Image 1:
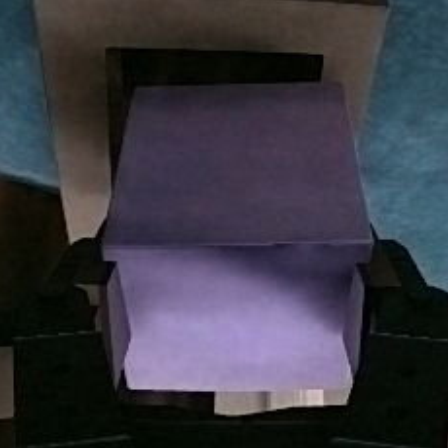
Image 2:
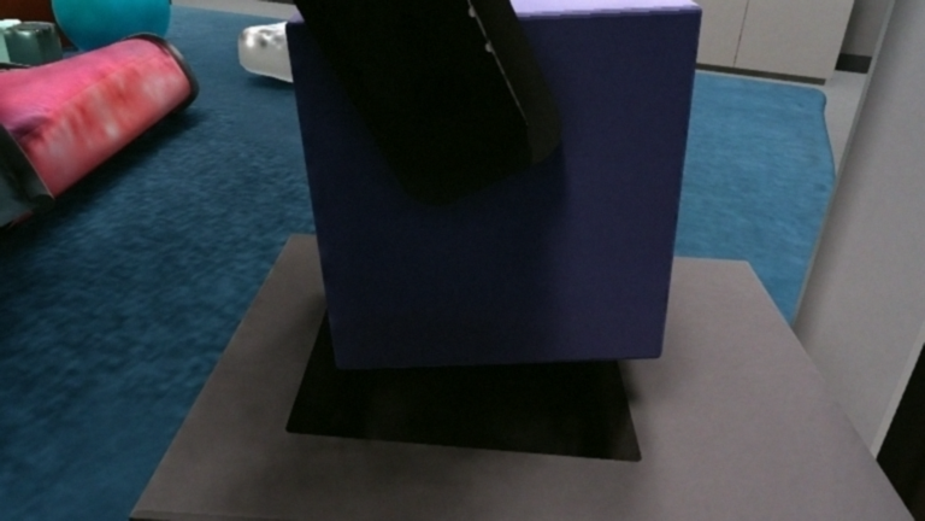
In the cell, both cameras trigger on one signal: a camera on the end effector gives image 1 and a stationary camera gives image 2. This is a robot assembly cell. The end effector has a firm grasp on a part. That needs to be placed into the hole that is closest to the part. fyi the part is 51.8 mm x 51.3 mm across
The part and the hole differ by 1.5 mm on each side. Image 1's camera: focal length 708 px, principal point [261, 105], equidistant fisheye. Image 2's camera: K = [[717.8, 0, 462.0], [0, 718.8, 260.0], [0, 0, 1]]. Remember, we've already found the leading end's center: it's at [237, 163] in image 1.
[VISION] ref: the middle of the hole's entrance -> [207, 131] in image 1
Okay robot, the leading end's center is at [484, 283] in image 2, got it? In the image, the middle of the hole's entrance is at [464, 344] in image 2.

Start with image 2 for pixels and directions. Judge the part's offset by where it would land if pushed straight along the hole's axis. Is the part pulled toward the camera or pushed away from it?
pushed
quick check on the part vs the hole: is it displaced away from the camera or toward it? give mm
away from the camera, 8 mm
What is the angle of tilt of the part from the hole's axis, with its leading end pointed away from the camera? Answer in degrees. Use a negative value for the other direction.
1
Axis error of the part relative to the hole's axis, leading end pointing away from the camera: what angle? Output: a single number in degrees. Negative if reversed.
1
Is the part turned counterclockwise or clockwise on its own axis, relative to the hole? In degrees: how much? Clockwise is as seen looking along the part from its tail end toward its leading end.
4 deg counterclockwise
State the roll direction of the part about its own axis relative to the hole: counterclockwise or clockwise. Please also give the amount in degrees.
4 deg counterclockwise
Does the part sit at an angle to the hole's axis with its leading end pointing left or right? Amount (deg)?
5 deg right
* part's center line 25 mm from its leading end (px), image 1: [236, 234]
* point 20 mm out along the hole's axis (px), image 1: [204, 187]
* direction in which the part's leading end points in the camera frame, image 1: [-0.01, -0.59, 0.81]
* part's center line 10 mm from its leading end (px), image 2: [483, 235]
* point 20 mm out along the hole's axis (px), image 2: [469, 245]
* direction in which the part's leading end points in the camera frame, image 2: [0.04, 0.88, 0.48]
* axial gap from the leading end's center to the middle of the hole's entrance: 8 mm
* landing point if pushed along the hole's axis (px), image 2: [482, 320]
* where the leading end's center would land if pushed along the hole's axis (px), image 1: [237, 141]
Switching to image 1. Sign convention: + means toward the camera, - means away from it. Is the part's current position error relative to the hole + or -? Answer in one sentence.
The error is -.
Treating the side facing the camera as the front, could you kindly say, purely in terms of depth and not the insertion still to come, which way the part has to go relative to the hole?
Toward the front
